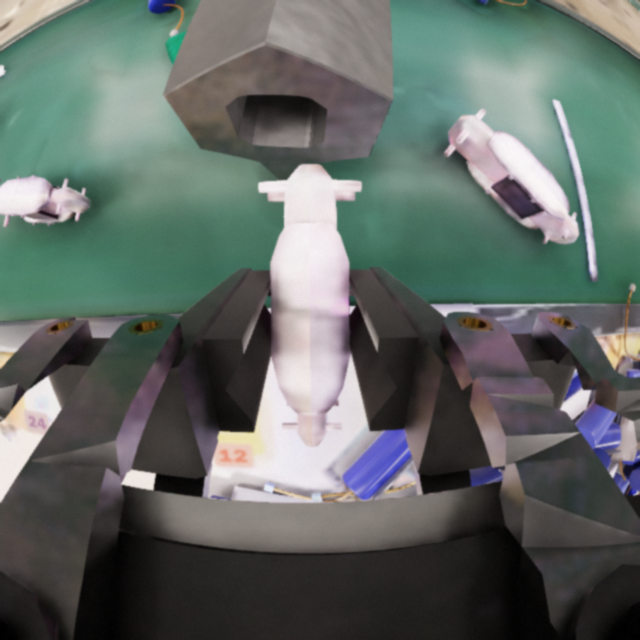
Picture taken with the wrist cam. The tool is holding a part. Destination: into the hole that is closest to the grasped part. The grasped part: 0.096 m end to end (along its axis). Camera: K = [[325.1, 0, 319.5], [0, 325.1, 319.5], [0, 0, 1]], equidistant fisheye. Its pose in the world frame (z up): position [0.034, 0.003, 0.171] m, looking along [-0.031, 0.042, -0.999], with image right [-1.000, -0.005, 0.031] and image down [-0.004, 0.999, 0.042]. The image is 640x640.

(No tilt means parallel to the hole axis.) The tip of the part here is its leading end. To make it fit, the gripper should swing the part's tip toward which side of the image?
Right

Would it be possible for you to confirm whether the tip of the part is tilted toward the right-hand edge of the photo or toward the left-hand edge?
It is tilted toward the left-hand edge.

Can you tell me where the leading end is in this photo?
x=310, y=169

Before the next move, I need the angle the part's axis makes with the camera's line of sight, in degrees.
75 deg

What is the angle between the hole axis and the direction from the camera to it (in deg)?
59 deg

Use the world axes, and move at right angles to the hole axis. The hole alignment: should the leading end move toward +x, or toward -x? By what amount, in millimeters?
+x, 12 mm

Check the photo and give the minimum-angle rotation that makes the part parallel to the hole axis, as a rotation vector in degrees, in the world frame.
[9, -1, -5]

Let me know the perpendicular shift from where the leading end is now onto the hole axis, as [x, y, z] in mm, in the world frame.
[12.2, -0.9, 3.2]

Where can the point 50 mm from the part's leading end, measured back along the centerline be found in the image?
x=311, y=320

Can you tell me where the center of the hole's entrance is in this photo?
x=278, y=124

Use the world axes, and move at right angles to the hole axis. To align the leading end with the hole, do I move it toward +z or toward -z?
+z

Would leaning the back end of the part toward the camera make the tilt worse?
No

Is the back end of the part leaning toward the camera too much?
No

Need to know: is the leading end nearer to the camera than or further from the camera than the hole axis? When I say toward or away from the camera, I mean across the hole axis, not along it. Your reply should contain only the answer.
further

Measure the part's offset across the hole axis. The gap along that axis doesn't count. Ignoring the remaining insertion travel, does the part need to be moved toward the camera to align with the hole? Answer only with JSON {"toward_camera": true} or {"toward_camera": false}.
{"toward_camera": true}

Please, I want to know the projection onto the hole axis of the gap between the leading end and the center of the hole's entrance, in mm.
15 mm

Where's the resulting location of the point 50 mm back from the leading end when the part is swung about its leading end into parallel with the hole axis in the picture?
x=297, y=323

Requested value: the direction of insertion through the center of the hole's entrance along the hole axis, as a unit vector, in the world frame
[-0.07, -1.00, 0.00]

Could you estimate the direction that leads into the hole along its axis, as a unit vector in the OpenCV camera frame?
[0.08, -1.00, -0.04]

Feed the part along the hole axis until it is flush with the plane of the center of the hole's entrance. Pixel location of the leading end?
x=314, y=130

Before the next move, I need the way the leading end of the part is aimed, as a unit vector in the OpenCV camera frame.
[0.00, -0.98, -0.21]
